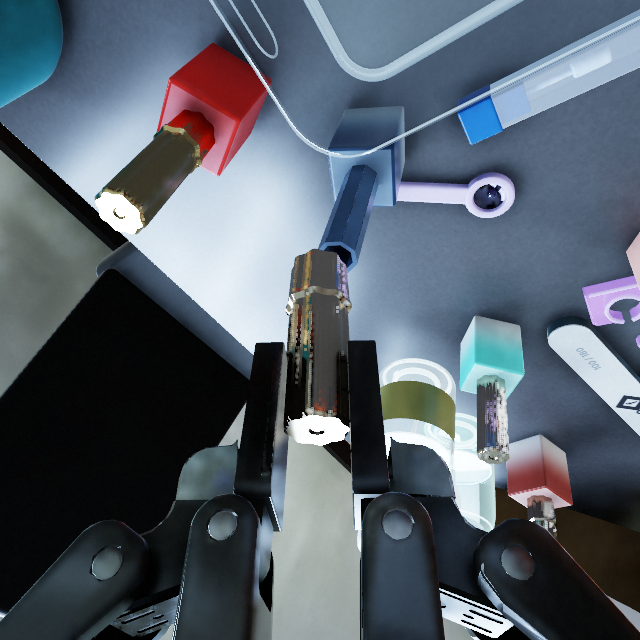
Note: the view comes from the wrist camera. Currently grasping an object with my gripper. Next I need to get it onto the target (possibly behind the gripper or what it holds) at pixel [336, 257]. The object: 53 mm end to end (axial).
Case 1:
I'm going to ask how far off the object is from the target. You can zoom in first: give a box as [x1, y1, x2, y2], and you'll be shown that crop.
[160, 150, 430, 420]
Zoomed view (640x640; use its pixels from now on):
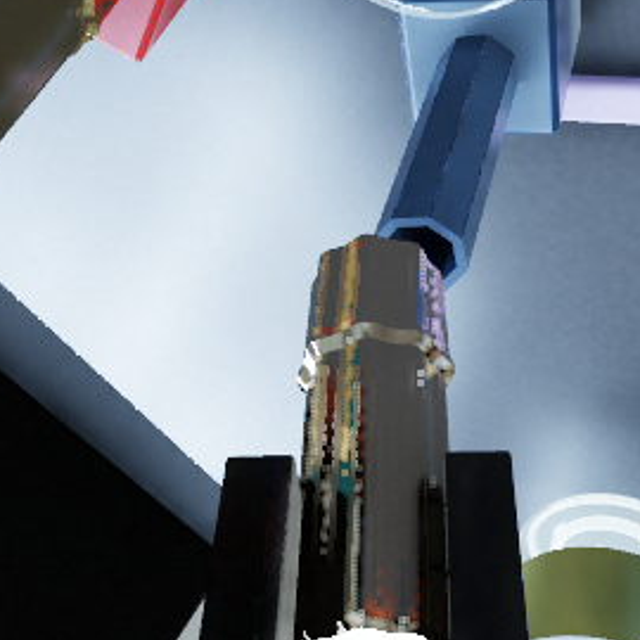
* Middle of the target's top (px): [419, 255]
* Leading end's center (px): [376, 283]
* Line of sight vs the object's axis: 43°
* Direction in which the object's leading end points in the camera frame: [0.01, -0.76, 0.65]
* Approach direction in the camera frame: [0.22, -0.71, 0.67]
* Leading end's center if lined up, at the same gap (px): [404, 302]
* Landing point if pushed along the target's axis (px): [392, 237]
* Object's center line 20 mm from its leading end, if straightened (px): [337, 394]

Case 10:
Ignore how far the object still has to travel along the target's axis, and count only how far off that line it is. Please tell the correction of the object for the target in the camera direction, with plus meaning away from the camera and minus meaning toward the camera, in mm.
+1.5 mm

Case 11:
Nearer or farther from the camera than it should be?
nearer

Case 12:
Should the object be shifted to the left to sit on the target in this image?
No

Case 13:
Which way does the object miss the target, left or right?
left

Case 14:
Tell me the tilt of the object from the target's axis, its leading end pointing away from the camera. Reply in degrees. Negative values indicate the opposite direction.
0

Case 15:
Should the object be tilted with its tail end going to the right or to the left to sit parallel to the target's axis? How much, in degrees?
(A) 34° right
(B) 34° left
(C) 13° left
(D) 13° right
C

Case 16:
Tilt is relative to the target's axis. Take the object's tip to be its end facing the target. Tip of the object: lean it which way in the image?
Right
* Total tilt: 13°
